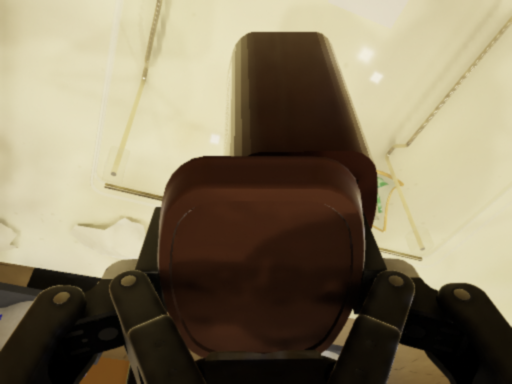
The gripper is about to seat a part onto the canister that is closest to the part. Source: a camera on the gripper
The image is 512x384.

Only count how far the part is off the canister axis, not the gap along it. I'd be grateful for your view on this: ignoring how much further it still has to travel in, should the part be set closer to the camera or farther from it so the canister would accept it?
farther
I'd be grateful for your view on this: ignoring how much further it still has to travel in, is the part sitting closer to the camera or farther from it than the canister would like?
closer
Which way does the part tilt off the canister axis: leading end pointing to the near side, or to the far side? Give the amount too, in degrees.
6° to the far side
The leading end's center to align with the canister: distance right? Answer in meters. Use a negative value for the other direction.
+0.0153
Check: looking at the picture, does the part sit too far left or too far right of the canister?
Too far left
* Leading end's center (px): (259, 265)
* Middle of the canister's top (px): (295, 233)
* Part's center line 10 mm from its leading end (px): (260, 287)
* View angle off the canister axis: 52°
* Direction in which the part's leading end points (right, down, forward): [-0.01, -0.64, 0.77]
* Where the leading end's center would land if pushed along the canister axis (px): (257, 216)
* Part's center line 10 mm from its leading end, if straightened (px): (261, 289)
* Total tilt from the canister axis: 6°
